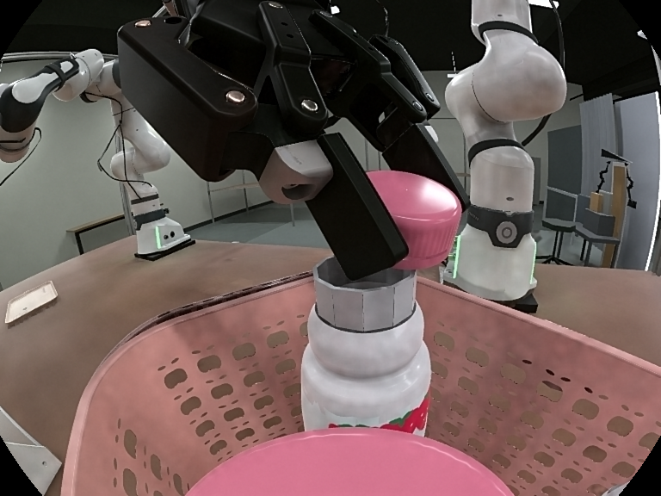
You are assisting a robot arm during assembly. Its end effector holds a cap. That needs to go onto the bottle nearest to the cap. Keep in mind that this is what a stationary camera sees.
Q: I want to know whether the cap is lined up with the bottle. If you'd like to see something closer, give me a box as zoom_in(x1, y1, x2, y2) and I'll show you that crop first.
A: zoom_in(260, 120, 540, 400)
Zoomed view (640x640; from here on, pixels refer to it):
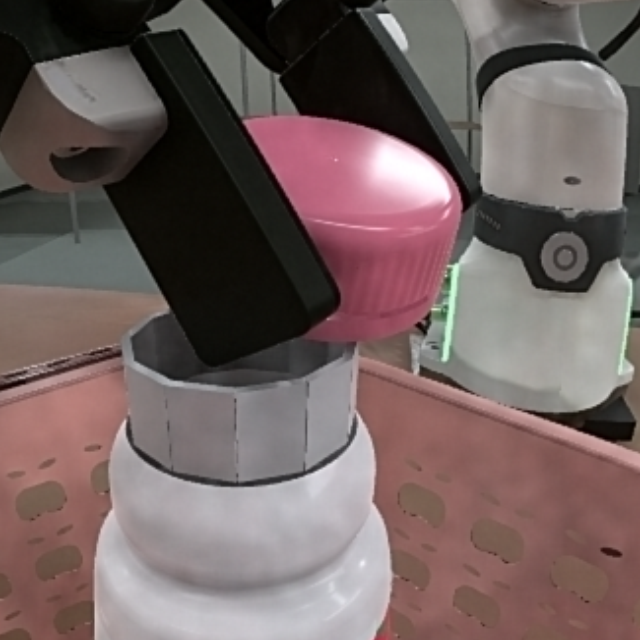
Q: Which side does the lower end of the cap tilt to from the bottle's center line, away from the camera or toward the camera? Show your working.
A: If it were straight, the cap would be seen about 75° from end-on
It's seen about 58° from end-on
Its upper end leans 75 - 58 = 17° toward the camera, so its lower end points away from the camera
=> Away
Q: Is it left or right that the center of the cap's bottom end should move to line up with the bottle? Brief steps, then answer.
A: Lower end at (313, 255), bottle at (239, 335)
Gap along the axis ≈ 8.6 mm
Pushed straight on, it lands at (313, 308)
Its miss has a component of 73.5 px right
Scale that way ≈ 6.61 px/mm
Offset = 73.5 / 6.61 = 11.1 mm
=> Left
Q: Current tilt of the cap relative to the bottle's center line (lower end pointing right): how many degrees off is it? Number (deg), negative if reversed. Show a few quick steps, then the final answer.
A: Lower end at (313, 255)
10 mm back along its center line: (323, 198)
If it were straight, that would be at (312, 191)
The difference has a component of 9.4 px right
At about 6.69 px/mm, that's 9.4 / 6.69 = 1.4 mm
Its upper end leans asin(1.4 / 10) = 8° that way, so its lower end points left
=> -8
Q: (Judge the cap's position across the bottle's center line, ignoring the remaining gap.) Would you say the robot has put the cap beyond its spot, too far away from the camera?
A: Yes
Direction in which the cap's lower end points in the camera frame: [-0.02, 0.80, 0.60]
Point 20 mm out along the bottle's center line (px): (234, 196)
